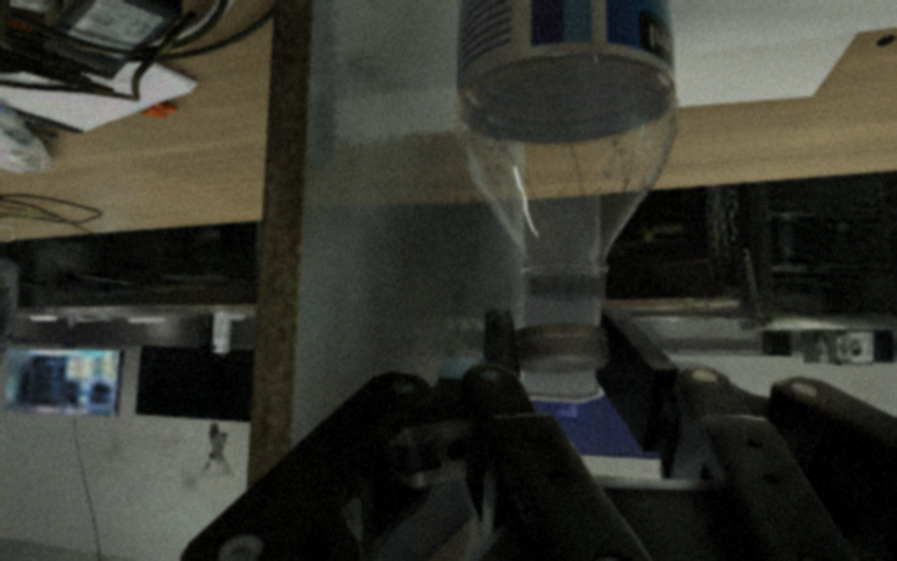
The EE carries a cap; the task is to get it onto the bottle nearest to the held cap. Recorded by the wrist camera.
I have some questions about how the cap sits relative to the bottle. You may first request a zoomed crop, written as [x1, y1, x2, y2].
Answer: [470, 250, 650, 430]
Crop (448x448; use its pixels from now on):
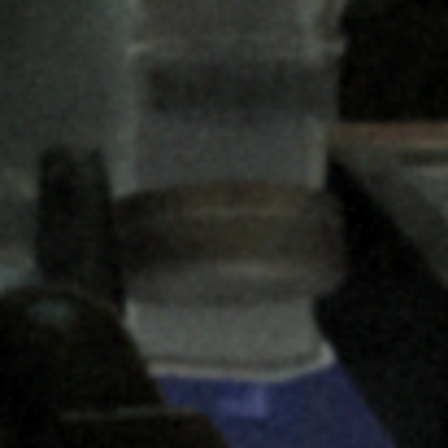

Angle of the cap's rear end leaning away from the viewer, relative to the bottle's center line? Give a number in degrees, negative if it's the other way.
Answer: -9

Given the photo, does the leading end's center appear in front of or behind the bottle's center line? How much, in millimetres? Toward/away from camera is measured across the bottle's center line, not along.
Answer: Can't tell exactly from this view: somewhere between 20 mm in front and 2 mm behind. I'd look again from closer, or from another side.

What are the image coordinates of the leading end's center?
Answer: (219, 206)

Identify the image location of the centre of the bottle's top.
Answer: (233, 119)

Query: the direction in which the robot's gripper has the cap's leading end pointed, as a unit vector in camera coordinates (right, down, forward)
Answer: [-0.01, -0.96, 0.29]

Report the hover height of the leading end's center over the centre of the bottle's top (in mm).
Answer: 11

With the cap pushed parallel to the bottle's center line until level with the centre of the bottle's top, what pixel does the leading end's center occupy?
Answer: (219, 110)

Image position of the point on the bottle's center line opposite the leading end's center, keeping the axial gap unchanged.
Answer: (234, 210)
